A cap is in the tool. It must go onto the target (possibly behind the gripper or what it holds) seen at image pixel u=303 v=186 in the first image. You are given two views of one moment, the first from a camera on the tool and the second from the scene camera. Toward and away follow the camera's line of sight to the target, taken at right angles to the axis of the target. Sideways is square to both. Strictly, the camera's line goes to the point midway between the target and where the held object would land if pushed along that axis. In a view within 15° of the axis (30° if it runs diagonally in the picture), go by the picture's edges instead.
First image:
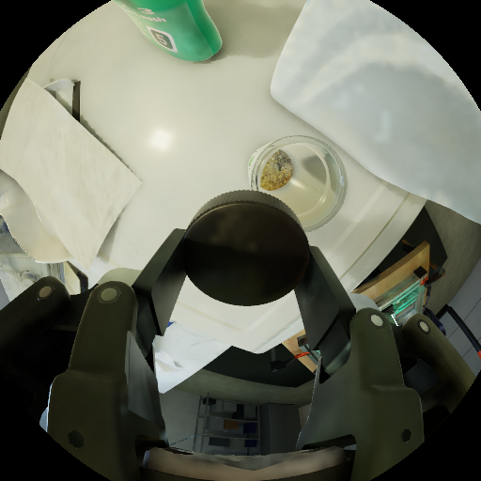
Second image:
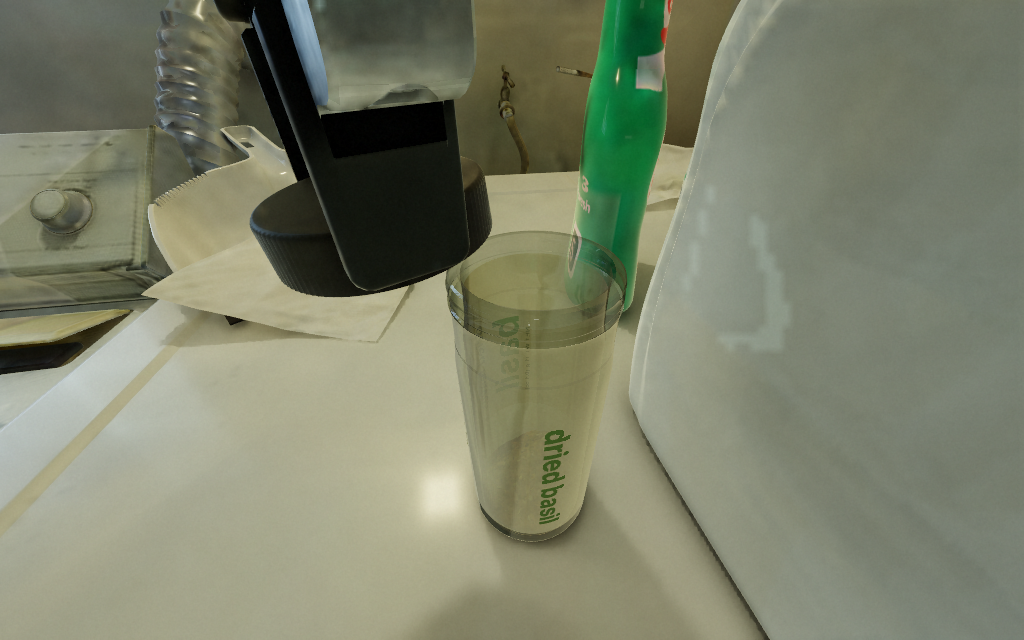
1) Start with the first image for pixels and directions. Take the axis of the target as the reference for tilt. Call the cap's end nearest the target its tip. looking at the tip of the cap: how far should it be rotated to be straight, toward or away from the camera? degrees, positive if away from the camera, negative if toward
+4°
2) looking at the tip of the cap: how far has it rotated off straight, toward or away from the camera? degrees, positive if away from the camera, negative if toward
-4°
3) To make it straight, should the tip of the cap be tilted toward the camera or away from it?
The tip should be tilted 4° away from the camera.
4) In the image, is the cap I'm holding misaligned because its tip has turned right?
Yes
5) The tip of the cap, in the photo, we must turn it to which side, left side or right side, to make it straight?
left
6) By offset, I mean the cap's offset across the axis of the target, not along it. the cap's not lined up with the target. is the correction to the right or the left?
to the right
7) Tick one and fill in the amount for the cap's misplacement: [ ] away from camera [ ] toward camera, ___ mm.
Away from camera, 11 mm
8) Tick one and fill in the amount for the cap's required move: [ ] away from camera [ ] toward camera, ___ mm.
Toward camera, 11 mm
